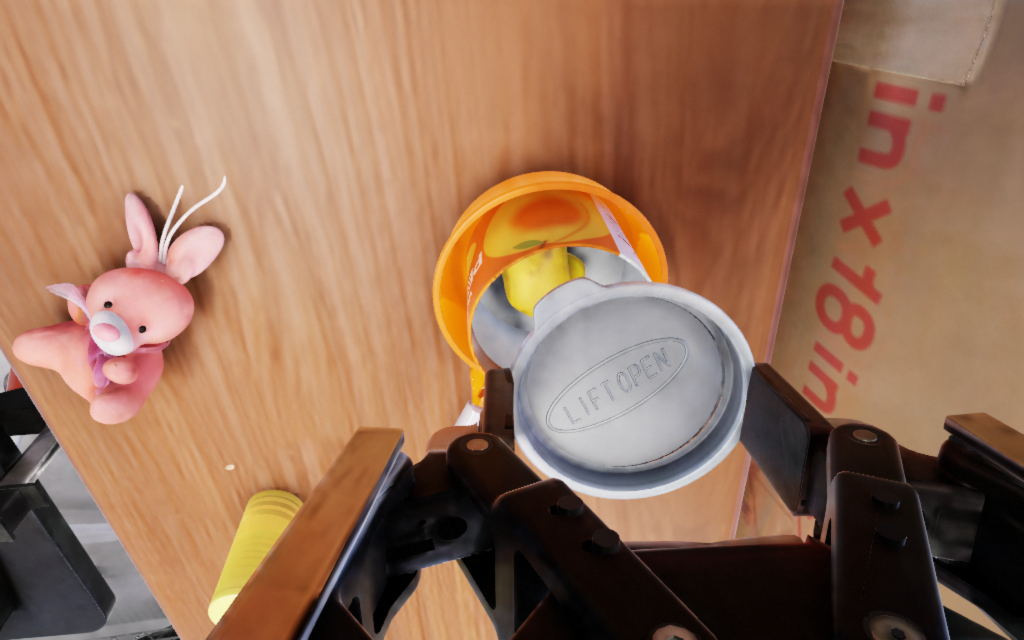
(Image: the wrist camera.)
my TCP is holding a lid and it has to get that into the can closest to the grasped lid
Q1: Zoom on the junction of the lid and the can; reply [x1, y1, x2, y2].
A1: [350, 120, 800, 570]
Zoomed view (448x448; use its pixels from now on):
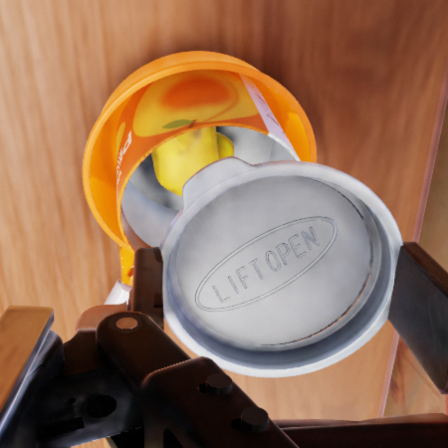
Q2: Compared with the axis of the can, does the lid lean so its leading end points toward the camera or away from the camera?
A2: Away
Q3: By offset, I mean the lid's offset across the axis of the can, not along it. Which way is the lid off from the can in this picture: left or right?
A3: right
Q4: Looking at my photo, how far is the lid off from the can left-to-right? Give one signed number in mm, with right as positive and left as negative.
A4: +12 mm
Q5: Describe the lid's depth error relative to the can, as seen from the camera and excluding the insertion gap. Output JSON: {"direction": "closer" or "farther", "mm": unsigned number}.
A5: {"direction": "closer", "mm": 1}
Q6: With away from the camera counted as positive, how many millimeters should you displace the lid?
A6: 1 mm
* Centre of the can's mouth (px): (214, 210)
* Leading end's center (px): (273, 262)
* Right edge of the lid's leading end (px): (379, 231)
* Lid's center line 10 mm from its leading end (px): (279, 281)
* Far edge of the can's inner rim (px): (237, 278)
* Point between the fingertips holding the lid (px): (271, 264)
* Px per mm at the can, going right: 3.0
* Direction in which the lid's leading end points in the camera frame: [-0.01, -0.40, 0.92]
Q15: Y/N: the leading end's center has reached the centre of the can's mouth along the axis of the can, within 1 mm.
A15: No
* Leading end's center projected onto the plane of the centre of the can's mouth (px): (248, 197)
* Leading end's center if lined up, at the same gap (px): (232, 277)
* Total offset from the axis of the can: 12 mm
